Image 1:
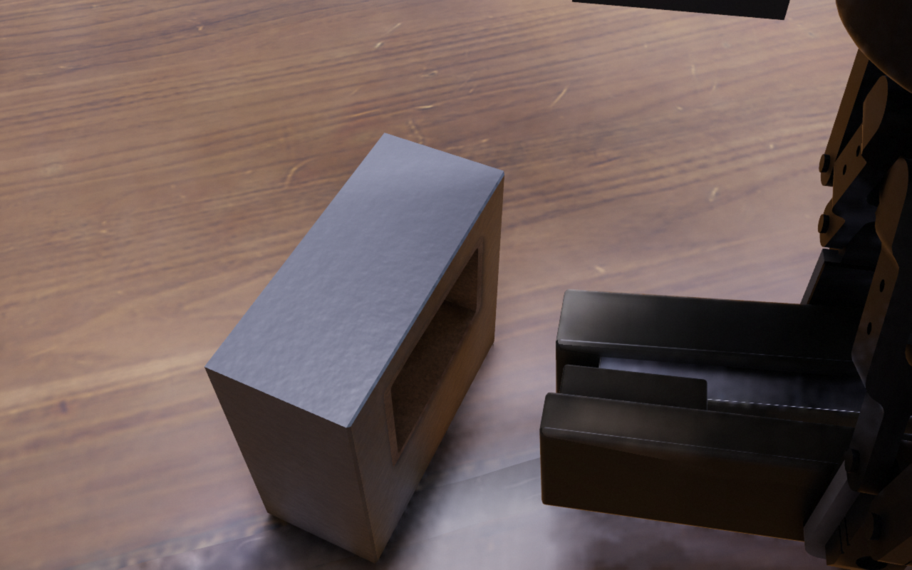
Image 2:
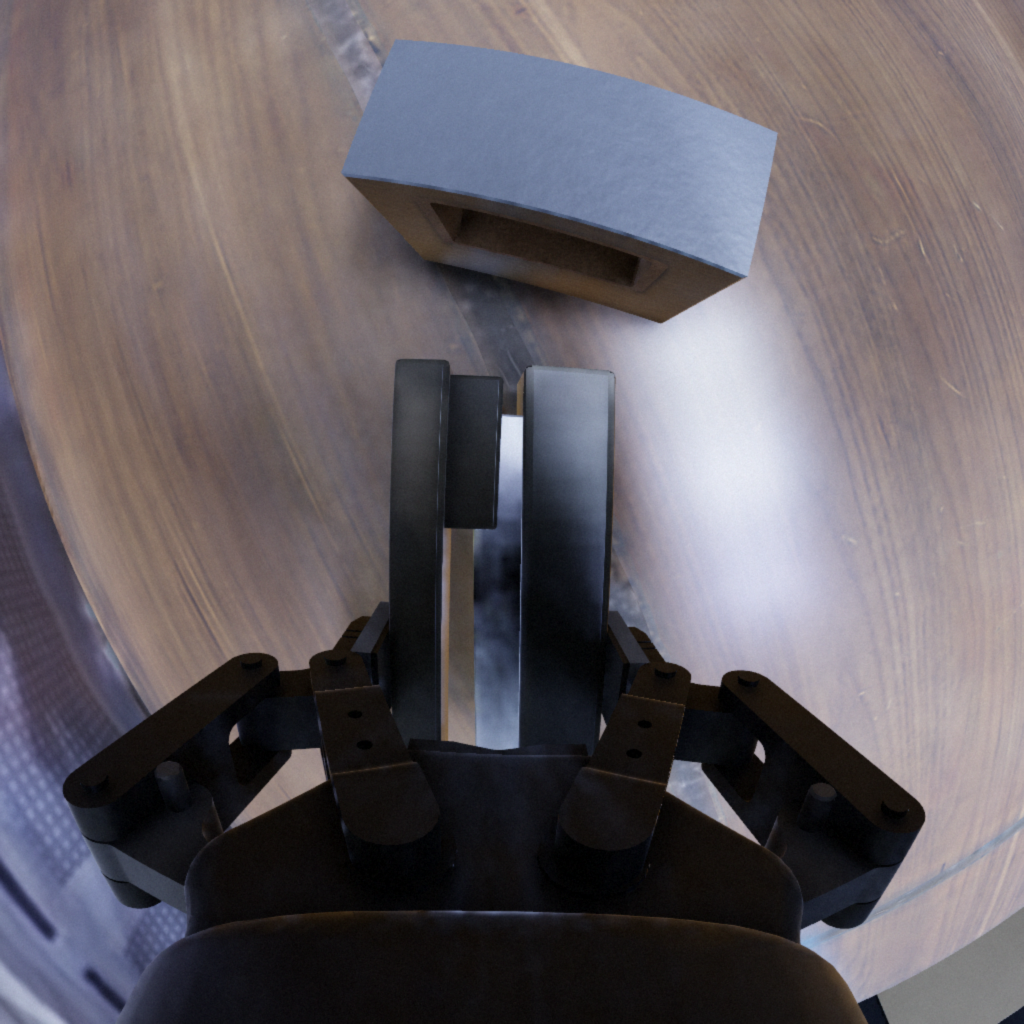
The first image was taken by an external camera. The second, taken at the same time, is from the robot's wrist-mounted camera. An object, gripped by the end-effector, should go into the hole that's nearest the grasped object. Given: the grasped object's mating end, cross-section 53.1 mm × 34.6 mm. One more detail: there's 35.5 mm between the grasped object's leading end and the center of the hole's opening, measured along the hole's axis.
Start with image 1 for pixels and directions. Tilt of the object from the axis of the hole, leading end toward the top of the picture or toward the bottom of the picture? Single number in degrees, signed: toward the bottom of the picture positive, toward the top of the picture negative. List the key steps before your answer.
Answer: Leading end at [553, 390]
50 mm back along its center line: [740, 412]
If it were straight, that would be at [731, 459]
The difference has a component of 47.8 px toward the top of the picture
At about 3.78 px/mm, that's 47.8 / 3.78 = 12.6 mm
Its rear end leans asin(12.6 / 50) = 15° that way, so its leading end points toward the bottom of the picture
=> 15
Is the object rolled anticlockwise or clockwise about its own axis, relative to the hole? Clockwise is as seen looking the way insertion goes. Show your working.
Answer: Across its leading end, its midline runs from [539, 470] to [564, 321]
Matched to the hole, that would run from [539, 475] to [564, 316]
So it's rolled about 5° clockwise
=> clockwise
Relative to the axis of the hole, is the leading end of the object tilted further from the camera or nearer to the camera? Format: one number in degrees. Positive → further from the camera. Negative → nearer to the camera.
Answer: -2
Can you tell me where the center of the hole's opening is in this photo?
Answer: [438, 346]
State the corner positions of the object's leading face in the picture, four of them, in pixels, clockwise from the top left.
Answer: [565, 280], [564, 359], [540, 506], [538, 431]
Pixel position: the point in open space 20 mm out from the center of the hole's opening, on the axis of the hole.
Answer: [502, 371]
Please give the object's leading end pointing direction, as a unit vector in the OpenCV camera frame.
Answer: [-0.97, -0.09, 0.21]
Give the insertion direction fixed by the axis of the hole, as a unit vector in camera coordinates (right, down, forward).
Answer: [-0.91, -0.33, 0.26]
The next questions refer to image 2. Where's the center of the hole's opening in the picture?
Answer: [541, 246]
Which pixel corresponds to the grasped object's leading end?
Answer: [505, 371]
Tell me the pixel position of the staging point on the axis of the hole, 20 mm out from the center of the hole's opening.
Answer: [521, 316]
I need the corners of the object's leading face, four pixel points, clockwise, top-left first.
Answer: [394, 357], [619, 369], [590, 385], [414, 377]
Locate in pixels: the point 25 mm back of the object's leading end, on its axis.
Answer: [500, 466]
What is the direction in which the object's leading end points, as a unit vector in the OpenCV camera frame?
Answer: [0.05, -0.99, -0.12]
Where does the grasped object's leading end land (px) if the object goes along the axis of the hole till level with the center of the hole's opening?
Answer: [541, 246]
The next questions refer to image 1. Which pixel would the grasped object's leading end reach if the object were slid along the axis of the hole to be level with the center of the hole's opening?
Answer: [438, 346]
